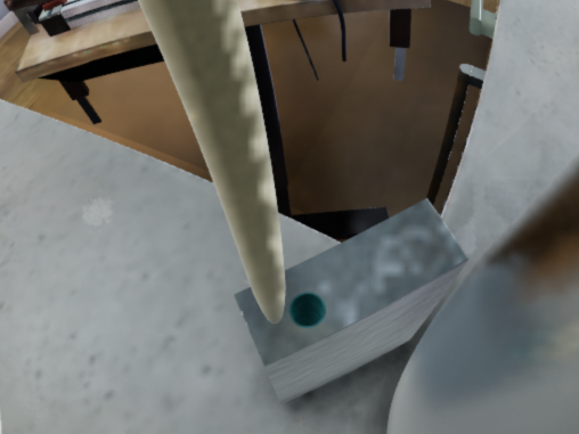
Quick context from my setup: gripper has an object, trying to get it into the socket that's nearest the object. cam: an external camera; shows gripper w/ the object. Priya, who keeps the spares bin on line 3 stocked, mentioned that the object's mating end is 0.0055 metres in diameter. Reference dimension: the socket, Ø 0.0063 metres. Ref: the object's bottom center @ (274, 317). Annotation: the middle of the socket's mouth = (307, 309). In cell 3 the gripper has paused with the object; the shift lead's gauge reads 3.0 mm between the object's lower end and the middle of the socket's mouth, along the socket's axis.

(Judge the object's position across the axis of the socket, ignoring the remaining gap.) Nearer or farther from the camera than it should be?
nearer
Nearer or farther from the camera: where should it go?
farther
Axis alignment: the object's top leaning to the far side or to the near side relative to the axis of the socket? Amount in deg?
near side, 0.8°
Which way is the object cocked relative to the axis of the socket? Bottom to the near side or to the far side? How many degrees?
far side, 0.8°
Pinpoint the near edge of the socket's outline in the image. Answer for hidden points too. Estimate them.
(309, 326)
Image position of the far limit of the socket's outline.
(305, 294)
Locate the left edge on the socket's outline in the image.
(290, 312)
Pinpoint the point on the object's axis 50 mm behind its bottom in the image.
(232, 138)
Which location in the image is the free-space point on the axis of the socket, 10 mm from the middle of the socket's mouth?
(307, 290)
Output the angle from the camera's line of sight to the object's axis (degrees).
17.4°
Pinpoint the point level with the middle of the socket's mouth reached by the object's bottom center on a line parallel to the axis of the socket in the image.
(275, 322)
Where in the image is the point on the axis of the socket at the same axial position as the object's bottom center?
(307, 304)
